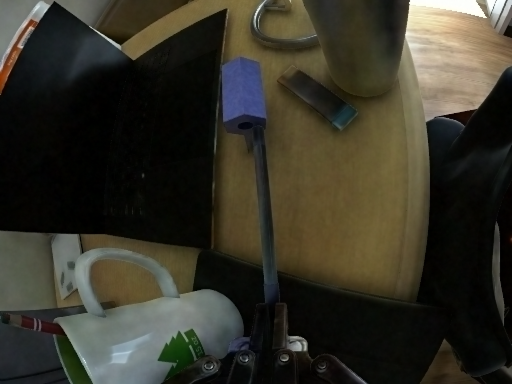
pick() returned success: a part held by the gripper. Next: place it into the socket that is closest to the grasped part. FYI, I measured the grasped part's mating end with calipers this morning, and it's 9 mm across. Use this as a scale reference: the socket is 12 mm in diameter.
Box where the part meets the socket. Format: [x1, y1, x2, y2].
[200, 90, 300, 190]
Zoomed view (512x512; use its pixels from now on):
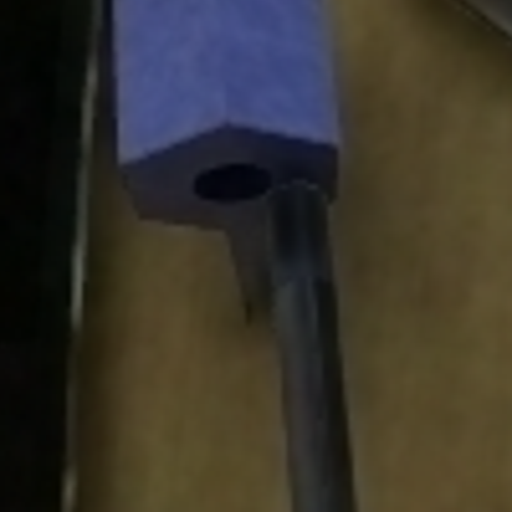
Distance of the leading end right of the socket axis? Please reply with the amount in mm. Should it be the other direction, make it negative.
9
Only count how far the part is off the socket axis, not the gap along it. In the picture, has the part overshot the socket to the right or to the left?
It has overshot to the right.
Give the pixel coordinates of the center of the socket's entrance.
[233, 183]
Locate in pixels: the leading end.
[295, 194]
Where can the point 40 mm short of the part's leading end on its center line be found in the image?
[320, 460]
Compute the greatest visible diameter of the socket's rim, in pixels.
84 px
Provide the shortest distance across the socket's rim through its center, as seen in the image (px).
38 px
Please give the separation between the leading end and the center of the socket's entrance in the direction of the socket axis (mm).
1 mm
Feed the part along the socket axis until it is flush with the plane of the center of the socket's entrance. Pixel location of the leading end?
[294, 185]
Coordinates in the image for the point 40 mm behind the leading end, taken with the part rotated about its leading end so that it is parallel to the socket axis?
[321, 460]
